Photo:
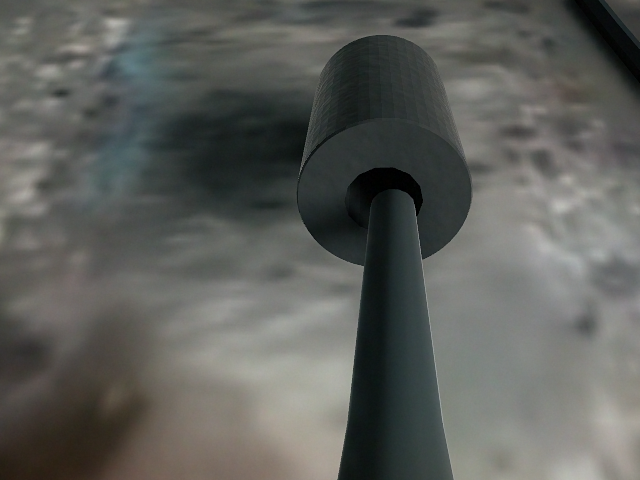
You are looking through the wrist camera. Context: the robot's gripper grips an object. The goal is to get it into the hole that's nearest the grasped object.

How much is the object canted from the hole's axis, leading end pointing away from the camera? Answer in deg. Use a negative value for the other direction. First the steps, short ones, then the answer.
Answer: Leading end at [392, 207]
30 mm back along its center line: [394, 343]
If it were straight, that would be at [401, 333]
The difference has a component of 10.1 px further from the camera
At about 5.42 px/mm, that's 10.1 / 5.42 = 1.9 mm
Its back end leans asin(1.9 / 30) = 4° that way, so its leading end points nearer to the camera
Final answer: -4
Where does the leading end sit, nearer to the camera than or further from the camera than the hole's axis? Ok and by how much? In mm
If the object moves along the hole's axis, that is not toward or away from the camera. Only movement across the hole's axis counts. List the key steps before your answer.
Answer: Leading end at [392, 207], hole at [383, 201]
Gap along the axis ≈ 1.4 mm
Pushed straight in, it lands at [392, 202]
Its miss has a component of 2.3 px further from the camera
Scale that way ≈ 4.87 px/mm
Offset = 2.3 / 4.87 = 0.5 mm
Final answer: Further, 0.5 mm
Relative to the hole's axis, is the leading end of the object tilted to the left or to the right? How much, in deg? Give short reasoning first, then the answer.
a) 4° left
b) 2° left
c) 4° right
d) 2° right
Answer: Leading end at [392, 207]
30 mm back along its center line: [394, 343]
If it were straight, that would be at [401, 333]
The difference has a component of 7.5 px to the left
At about 7.77 px/mm, that's 7.5 / 7.77 = 1.0 mm
Its back end leans asin(1.0 / 30) = 2° that way, so its leading end points to the right
Final answer: d
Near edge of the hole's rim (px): [381, 166]
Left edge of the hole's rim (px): [344, 203]
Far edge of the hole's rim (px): [385, 232]
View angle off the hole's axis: 32°
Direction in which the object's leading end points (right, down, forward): [0.09, -0.64, 0.76]
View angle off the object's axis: 36°
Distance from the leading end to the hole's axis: 1.6 mm
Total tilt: 4°
